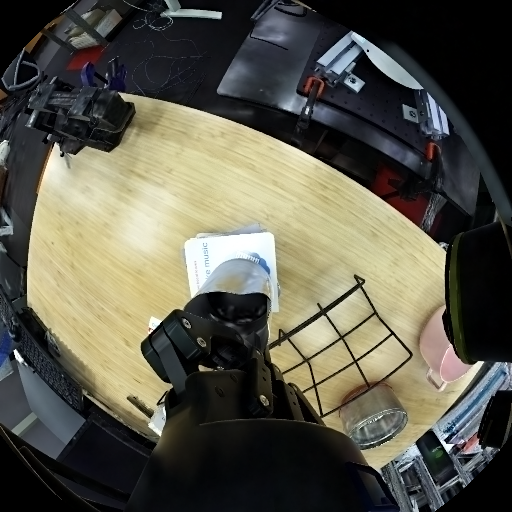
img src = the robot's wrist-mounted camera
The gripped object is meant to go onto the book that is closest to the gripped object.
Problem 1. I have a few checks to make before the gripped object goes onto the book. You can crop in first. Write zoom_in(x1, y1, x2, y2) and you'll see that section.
zoom_in(100, 210, 300, 410)
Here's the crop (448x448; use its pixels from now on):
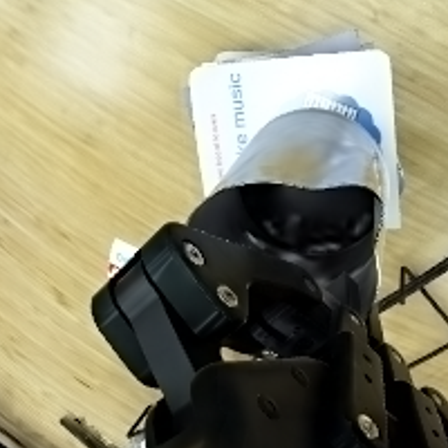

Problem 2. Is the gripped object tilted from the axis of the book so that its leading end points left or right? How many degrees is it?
0°

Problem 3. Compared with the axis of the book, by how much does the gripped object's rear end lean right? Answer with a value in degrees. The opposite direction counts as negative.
0

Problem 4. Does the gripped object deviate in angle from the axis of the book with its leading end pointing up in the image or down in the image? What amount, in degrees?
Up, 1°

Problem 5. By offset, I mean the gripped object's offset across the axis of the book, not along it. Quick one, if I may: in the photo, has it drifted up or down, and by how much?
Down, 16 mm

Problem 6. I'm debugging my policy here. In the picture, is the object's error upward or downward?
Downward

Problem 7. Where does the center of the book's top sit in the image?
(292, 149)

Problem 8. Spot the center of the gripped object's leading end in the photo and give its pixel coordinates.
(312, 184)

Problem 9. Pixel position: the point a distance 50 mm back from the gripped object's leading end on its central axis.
(293, 226)

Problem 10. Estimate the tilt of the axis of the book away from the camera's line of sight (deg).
18°

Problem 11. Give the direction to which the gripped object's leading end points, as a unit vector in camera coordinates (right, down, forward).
[0.07, -0.17, 0.98]

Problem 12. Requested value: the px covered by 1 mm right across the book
2.0

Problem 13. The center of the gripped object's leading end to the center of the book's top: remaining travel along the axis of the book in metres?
Unclear at this size: about 0.000 to 0.010 m. A closer look would settle it.

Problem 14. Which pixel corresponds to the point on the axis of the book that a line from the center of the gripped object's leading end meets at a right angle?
(291, 151)
